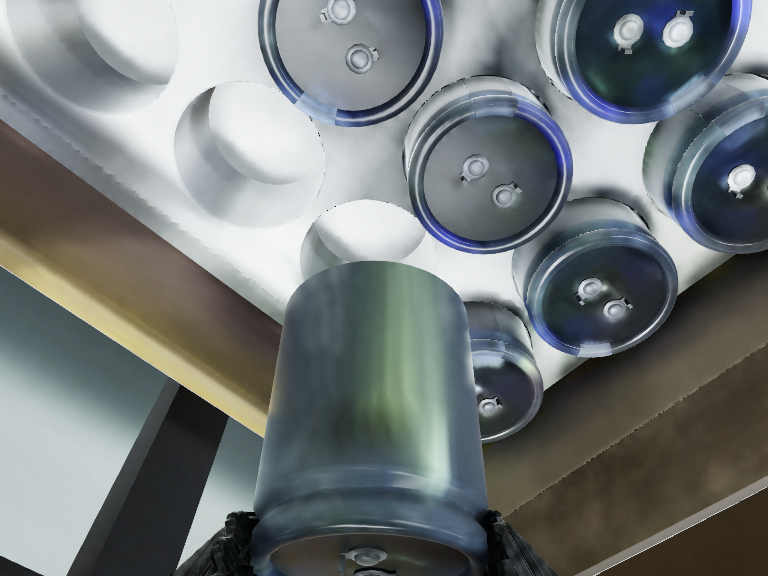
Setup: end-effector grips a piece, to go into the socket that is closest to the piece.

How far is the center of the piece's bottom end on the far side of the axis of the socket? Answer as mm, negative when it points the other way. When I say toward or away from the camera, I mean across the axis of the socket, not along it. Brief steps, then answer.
Leading end at (375, 320), socket at (367, 264)
Gap along the axis ≈ 45.1 mm
Pushed straight in, it lands at (379, 229)
Its miss has a component of 35.5 px closer to the camera
Scale that way ≈ 3.15 px/mm
Offset = 35.5 / 3.15 = 11.3 mm
Answer: -11.3
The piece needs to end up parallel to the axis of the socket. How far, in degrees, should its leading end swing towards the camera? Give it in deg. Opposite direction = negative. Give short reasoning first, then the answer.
Leading end at (375, 320)
30 mm back along its center line: (372, 452)
If it were straight, that would be at (371, 421)
The difference has a component of 35.3 px farther from the camera
At about 4.21 px/mm, that's 35.3 / 4.21 = 8.4 mm
Its back end leans asin(8.4 / 30) = 16° that way, so its leading end points closer to the camera
Answer: -16
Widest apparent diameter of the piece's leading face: 181 px
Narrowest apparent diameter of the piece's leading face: 116 px
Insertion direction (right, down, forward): [0.01, -0.52, 0.86]
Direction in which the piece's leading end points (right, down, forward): [0.01, -0.74, 0.68]
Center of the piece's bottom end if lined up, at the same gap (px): (360, 362)
